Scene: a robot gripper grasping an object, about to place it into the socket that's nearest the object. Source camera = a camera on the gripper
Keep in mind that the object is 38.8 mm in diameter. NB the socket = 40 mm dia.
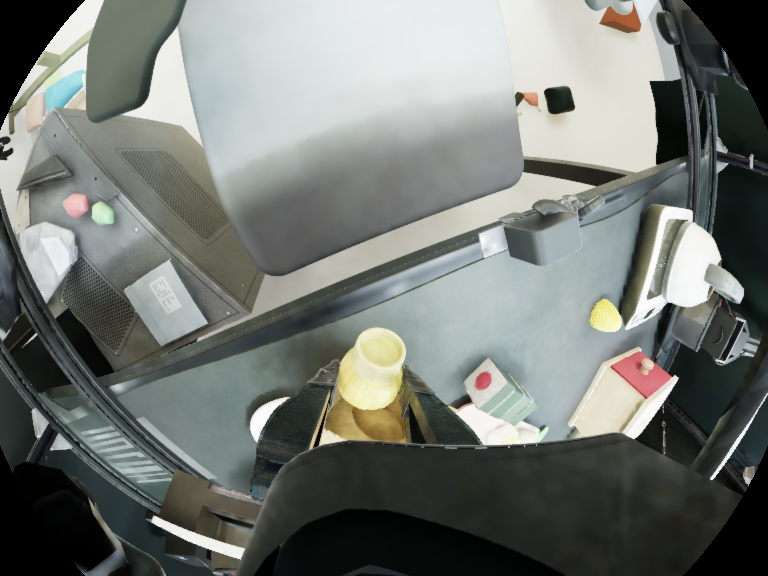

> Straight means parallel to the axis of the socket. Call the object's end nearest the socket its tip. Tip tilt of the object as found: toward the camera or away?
As found, the tip is tilted 8.9° away from the camera.
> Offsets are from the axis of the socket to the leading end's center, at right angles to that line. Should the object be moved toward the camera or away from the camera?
toward the camera
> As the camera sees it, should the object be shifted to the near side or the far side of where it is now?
the near side
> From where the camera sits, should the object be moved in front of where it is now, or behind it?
in front
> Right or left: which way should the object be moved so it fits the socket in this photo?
right
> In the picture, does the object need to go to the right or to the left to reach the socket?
It needs to go to the right.
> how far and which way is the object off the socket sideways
17.8 mm left
